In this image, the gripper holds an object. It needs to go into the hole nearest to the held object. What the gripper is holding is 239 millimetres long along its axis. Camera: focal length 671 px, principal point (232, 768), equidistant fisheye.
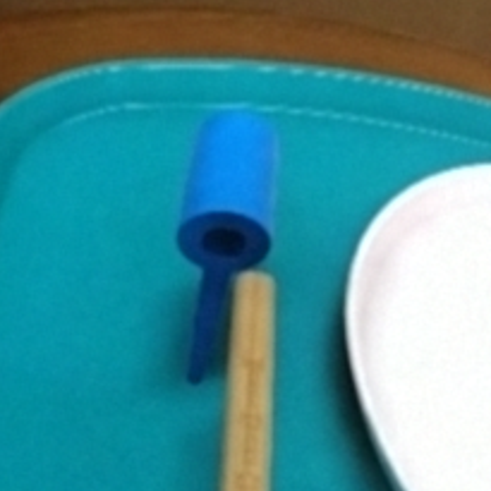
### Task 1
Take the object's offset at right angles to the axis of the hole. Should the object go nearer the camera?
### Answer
Yes
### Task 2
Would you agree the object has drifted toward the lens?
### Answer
No
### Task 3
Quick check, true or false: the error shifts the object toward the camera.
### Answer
False
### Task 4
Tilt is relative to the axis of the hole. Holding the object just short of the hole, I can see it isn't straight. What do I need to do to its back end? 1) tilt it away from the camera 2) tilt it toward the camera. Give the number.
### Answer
1
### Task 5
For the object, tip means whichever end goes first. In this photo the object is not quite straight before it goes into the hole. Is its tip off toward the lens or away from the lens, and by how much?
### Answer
Away from the lens, 2°
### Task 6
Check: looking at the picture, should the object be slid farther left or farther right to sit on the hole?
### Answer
Farther left
